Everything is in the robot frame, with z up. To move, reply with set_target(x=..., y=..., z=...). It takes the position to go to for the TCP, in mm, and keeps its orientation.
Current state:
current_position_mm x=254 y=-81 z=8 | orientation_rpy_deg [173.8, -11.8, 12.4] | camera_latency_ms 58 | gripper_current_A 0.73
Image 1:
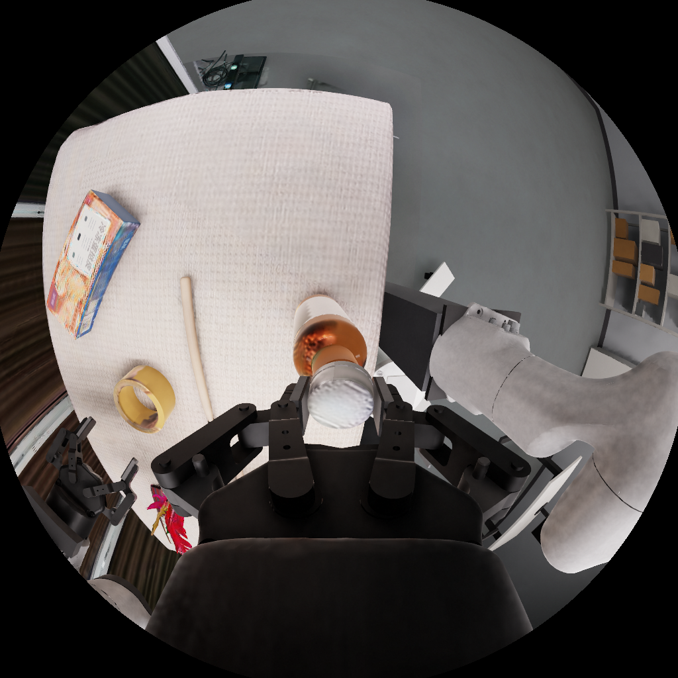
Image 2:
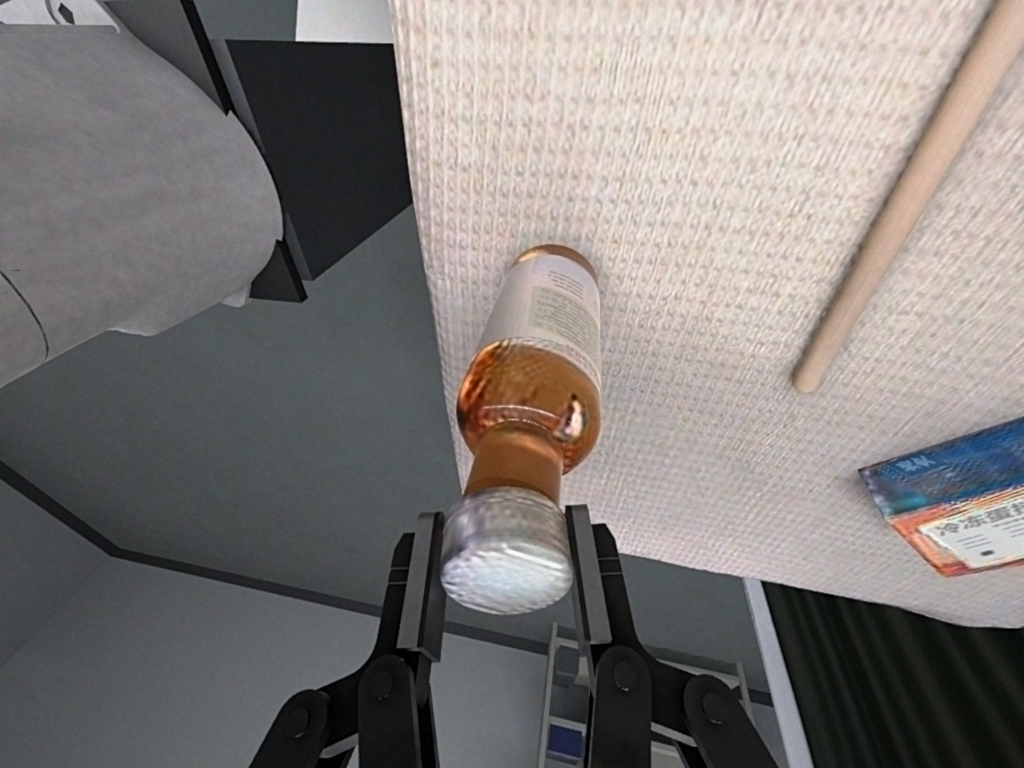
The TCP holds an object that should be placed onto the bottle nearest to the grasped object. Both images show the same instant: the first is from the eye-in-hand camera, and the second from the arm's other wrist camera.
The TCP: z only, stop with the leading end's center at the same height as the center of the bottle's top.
set_target(x=254, y=-81, z=0)
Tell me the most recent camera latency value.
58 ms
